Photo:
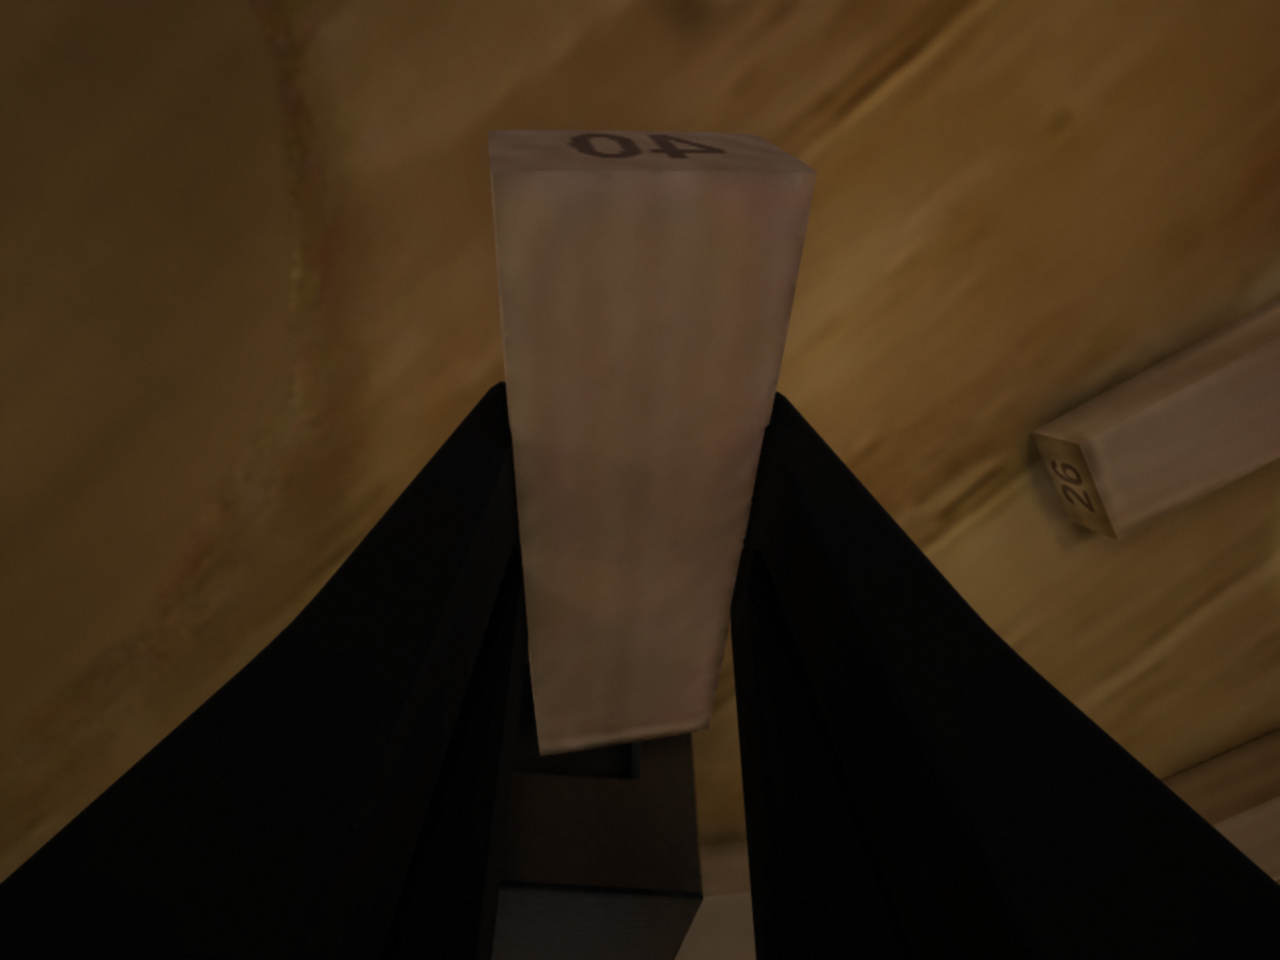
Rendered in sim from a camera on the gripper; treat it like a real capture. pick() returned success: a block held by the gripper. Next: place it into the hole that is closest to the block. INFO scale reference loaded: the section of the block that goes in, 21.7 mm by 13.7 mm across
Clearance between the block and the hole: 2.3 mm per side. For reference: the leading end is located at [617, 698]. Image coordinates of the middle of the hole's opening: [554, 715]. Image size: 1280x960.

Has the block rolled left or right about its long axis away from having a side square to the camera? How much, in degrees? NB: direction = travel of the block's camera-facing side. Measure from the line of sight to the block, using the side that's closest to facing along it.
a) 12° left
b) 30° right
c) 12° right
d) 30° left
c
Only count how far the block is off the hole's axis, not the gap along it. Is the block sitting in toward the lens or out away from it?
in
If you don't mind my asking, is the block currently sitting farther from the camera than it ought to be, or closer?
closer
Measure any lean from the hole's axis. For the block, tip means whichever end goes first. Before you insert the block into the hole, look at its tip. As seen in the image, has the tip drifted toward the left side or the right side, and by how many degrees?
The right side, 5 degrees
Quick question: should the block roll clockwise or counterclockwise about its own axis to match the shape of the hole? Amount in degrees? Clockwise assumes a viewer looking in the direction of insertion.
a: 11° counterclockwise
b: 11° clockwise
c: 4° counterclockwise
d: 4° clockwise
b
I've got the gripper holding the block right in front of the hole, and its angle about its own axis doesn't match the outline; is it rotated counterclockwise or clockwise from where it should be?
It's rotated 11° counterclockwise from where it should be.
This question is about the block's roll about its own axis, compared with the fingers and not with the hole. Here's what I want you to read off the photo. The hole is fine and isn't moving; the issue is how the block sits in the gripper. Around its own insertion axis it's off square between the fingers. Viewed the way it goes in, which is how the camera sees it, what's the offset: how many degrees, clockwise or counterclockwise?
10 degrees counterclockwise
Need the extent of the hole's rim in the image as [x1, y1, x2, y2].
[452, 658, 640, 780]
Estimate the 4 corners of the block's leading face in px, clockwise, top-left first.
[531, 667], [682, 647], [708, 731], [539, 758]
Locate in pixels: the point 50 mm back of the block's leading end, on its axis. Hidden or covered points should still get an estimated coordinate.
[632, 353]
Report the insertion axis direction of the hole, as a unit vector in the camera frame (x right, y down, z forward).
[-0.14, 0.79, 0.60]
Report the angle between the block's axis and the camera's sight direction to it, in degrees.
34°
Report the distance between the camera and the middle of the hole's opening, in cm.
10.6 cm
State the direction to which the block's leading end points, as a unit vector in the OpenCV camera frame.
[-0.05, 0.79, 0.61]
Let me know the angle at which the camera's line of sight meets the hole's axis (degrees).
33°
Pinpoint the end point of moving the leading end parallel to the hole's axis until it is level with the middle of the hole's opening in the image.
[605, 754]
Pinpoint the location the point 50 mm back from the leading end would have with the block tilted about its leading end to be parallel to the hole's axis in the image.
[684, 357]
